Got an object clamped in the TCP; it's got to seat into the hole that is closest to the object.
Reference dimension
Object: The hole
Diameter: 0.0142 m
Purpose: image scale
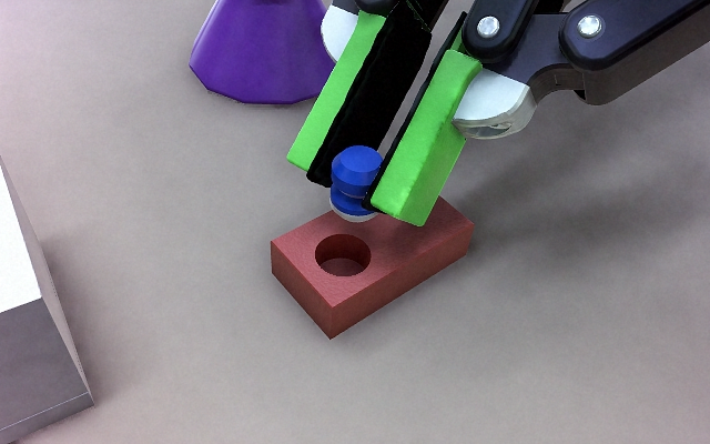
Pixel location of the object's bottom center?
(355, 208)
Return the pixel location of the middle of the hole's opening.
(343, 254)
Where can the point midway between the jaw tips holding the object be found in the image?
(359, 191)
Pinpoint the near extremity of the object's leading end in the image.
(354, 225)
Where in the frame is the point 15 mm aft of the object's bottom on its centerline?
(360, 162)
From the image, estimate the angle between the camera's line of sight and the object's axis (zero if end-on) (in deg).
46°
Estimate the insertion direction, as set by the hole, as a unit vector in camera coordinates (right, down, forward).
[-0.06, 0.69, 0.72]
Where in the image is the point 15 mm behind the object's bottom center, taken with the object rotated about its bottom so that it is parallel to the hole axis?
(360, 162)
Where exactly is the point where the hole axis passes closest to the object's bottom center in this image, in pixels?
(345, 225)
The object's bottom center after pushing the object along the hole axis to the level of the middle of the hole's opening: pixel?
(353, 238)
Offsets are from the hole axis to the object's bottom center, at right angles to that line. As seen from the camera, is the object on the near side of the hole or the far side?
far
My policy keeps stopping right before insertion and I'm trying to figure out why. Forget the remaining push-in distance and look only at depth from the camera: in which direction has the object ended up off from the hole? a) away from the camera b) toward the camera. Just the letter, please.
a
